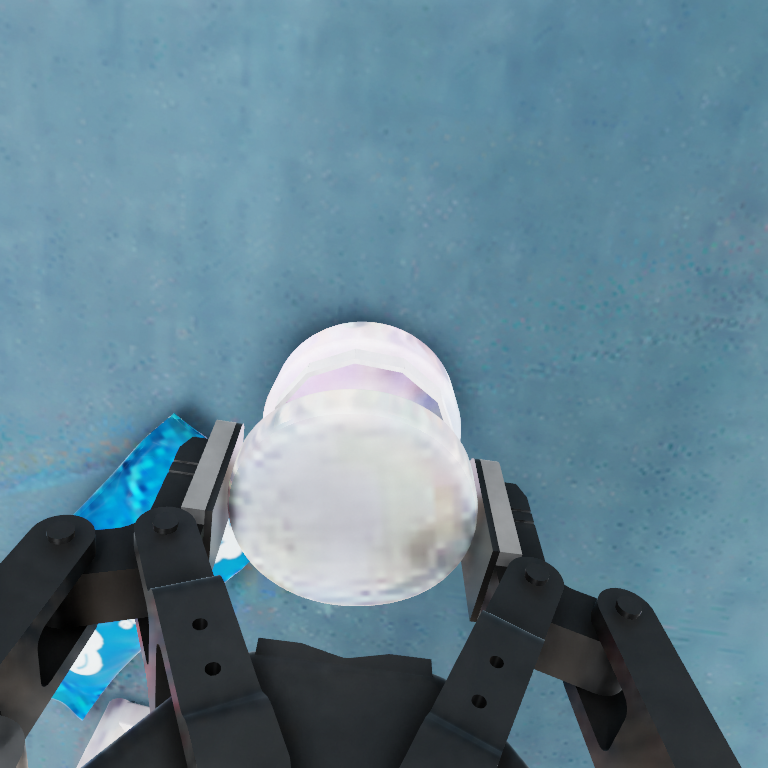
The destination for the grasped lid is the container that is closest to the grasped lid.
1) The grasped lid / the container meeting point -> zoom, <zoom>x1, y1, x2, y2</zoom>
<zoom>160, 200, 620, 660</zoom>
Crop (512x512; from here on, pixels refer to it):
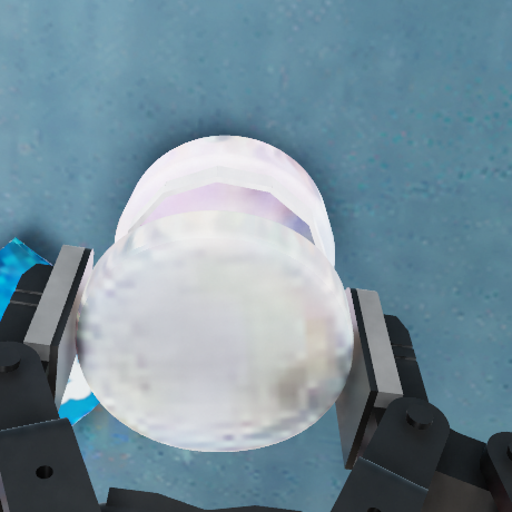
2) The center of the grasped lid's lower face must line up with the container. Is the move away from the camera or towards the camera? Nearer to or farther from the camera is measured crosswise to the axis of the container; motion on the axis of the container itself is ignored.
away
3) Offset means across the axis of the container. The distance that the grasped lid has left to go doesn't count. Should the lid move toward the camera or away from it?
away
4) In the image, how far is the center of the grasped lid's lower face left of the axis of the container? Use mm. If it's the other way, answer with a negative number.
1
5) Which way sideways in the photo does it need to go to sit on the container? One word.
right
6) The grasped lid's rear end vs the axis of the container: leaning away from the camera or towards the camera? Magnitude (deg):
7° away
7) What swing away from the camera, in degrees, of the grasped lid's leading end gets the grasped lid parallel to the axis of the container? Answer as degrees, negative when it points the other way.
7
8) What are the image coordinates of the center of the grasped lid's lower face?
(216, 325)
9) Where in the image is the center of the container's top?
(224, 274)
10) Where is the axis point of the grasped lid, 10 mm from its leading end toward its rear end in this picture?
(214, 355)
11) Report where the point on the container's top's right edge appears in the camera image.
(327, 283)
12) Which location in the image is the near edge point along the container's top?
(233, 177)
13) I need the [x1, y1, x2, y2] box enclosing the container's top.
[122, 178, 327, 360]
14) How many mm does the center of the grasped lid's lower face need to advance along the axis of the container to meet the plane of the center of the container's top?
30 mm
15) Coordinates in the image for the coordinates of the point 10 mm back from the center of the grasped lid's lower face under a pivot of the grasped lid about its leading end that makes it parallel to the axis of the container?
(213, 350)
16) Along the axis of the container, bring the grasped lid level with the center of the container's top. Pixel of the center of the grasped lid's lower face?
(222, 263)
